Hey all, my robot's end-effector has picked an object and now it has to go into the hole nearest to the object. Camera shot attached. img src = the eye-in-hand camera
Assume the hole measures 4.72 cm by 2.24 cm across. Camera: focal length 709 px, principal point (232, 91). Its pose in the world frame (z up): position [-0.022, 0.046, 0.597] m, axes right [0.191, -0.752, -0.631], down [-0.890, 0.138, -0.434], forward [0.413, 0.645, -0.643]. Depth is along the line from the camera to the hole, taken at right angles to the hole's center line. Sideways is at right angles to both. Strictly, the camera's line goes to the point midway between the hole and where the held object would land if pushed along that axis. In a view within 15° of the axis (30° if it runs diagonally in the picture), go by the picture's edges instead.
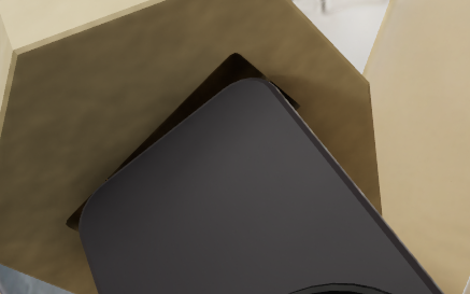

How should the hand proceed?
Roll the object 8° anticlockwise, as seen from its back end. Move the object 0.8 mm to the left. Then guide it straight in.
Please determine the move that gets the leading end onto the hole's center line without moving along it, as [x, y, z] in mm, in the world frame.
[-0.7, 0.7, -0.2]
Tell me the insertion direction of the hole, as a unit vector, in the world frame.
[0.70, 0.71, 0.00]
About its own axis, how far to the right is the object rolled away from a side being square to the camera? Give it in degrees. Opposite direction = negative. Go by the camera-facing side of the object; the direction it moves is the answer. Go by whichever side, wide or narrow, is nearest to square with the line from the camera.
-12
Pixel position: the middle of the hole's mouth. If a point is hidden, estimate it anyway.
(184, 163)
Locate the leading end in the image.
(188, 160)
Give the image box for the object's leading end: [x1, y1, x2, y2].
[81, 71, 285, 242]
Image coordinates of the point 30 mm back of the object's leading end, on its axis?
(249, 271)
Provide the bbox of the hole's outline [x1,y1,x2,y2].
[61, 48, 300, 263]
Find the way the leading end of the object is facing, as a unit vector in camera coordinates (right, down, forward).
[-0.38, -0.53, 0.76]
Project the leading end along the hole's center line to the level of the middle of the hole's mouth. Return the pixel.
(187, 159)
